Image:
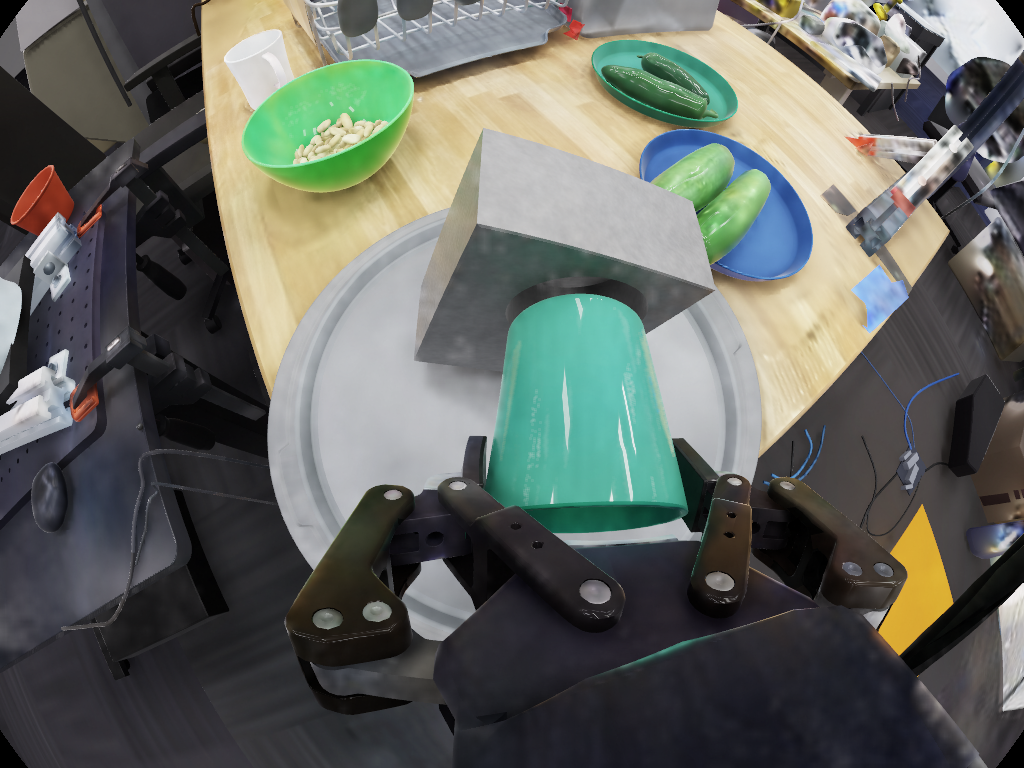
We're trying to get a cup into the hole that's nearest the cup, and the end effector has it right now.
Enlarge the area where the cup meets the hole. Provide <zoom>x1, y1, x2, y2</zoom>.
<zoom>290, 190, 740, 640</zoom>
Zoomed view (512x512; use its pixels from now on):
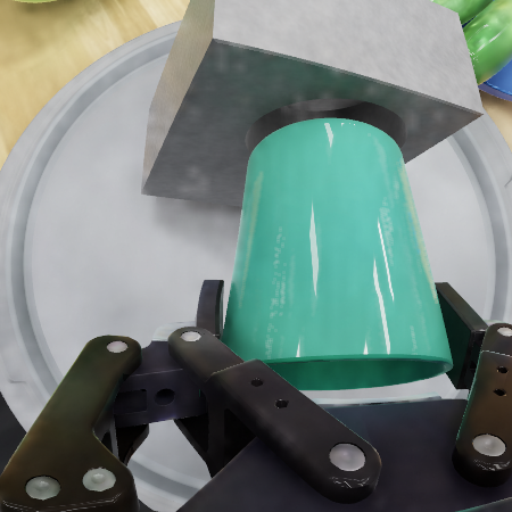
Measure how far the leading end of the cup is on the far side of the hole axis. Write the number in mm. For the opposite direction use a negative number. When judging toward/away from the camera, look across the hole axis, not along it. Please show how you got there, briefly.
Leading end at (326, 158), hole at (326, 141)
Gap along the axis ≈ 11.0 mm
Pushed straight in, it lands at (324, 133)
Its miss has a component of 8.5 px closer to the camera
Scale that way ≈ 1.15 px/mm
Offset = 8.5 / 1.15 = 7.4 mm
So: -7.4
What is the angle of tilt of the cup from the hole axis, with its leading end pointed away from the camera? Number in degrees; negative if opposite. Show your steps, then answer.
If it were straight, the cup would be seen about 65° from end-on
It's seen about 58° from end-on
Its rear end leans 65 - 58 = 7° closer to the camera, so its leading end points farther from the camera
So: 7
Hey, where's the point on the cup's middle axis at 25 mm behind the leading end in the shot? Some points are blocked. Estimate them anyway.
(329, 217)
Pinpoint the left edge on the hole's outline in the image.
(246, 146)
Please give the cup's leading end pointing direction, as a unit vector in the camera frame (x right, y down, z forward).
[0.03, -0.91, 0.42]
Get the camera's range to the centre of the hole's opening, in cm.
19.7 cm
